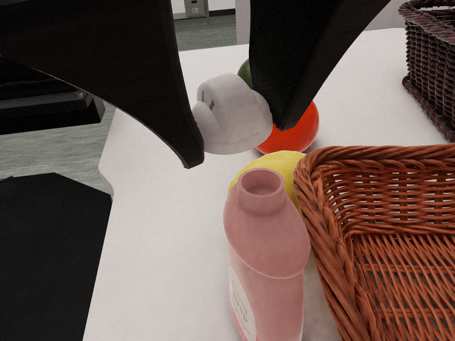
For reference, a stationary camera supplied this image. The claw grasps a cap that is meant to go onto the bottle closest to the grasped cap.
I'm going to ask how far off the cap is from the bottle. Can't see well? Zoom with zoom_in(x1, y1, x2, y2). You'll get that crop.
zoom_in(130, 20, 360, 250)
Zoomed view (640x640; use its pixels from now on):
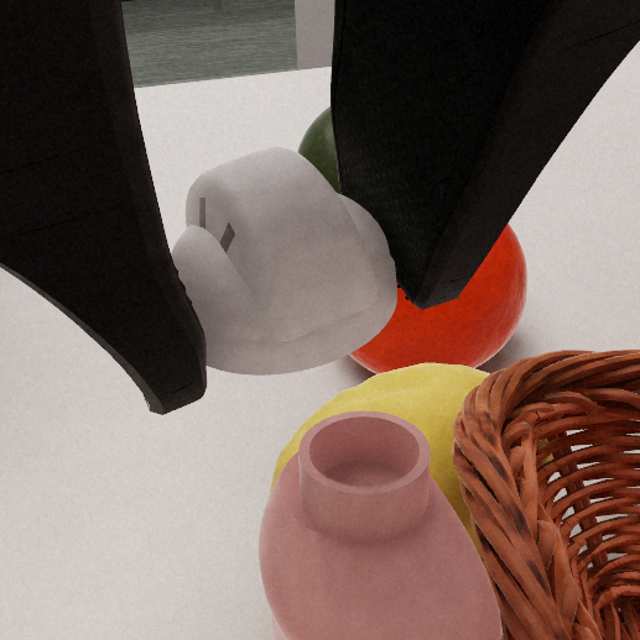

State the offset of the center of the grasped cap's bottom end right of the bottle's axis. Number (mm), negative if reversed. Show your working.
Lower end at (284, 309), bottle at (363, 449)
Gap along the axis ≈ 25.3 mm
Pushed straight on, it lands at (294, 463)
Its miss has a component of 70.0 px left
Scale that way ≈ 6.97 px/mm
Offset = 70.0 / 6.97 = 10.0 mm
Final answer: -10.0

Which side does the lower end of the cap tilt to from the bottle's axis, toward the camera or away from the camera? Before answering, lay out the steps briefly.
If it were straight, the cap would be seen about 60° from end-on
It's seen about 56° from end-on
Its top leans 60 - 56 = 4° toward the camera, so its lower end points away from the camera
Final answer: Away

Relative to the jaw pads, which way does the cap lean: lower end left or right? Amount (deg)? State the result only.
2 degrees left

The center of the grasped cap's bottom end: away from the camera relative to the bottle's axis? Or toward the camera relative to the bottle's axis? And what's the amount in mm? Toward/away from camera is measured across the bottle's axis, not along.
2.6 mm toward

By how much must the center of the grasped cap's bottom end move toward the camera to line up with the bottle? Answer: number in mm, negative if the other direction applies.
-2.6

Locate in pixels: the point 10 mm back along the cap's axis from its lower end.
(271, 239)

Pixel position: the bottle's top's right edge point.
(430, 447)

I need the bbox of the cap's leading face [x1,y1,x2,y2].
[174, 249, 397, 380]

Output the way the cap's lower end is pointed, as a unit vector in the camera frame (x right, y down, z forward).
[0.16, 0.74, 0.65]

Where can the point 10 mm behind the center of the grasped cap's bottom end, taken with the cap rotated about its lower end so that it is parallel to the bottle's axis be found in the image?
(279, 235)
